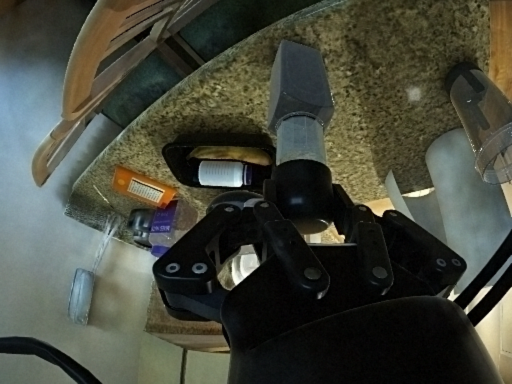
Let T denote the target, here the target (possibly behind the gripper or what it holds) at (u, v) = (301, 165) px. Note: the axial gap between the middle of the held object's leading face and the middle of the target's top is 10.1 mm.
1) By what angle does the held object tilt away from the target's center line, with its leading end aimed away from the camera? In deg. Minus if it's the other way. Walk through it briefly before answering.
Leading end at [301, 176]
30 mm back along its center line: [301, 212]
If it were straight, that would be at [301, 212]
The difference has a component of 0.9 px away from the camera
At about 0.59 px/mm, that's 0.9 / 0.59 = 1.5 mm
Its rear end leans asin(1.5 / 30) = 3° that way, so its leading end points toward the camera
Answer: -3
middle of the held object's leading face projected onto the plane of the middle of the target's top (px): [301, 165]
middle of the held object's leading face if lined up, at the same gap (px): [301, 176]
